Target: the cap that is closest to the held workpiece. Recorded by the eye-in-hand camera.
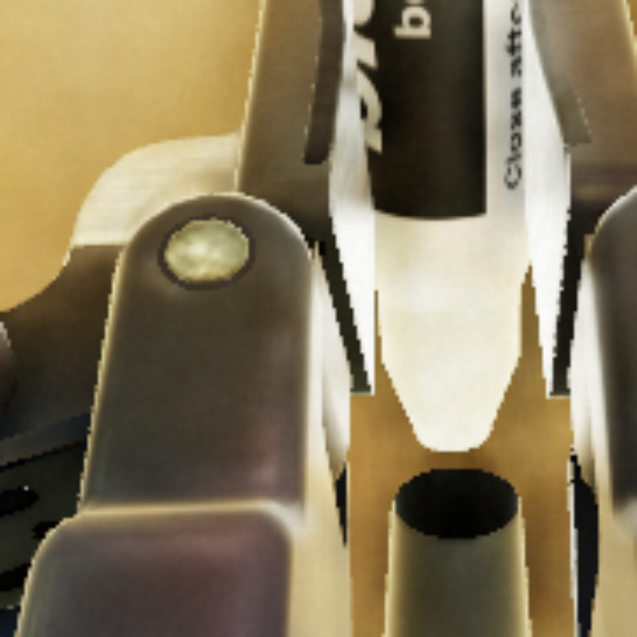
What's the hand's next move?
Tilt the held workpiece's tail end 3.0 degrees farther from the camera, pivoting on its leading end. Move the held workpiece 2.0 mm farther from the camera. Then guide it straight in.
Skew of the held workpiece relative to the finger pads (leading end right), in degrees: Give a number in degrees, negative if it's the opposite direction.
0.3
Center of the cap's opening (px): (456, 503)
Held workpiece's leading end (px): (452, 430)
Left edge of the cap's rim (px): (394, 503)
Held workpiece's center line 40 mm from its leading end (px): (441, 61)
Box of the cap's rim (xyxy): [394, 469, 518, 541]
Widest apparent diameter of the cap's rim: 124 px
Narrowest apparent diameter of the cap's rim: 71 px
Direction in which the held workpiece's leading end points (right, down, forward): [0.06, 0.81, 0.58]
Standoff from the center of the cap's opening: 11.4 mm
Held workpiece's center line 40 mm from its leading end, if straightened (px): (449, 55)
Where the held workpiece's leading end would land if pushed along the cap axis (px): (453, 513)
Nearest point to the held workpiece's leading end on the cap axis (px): (455, 421)
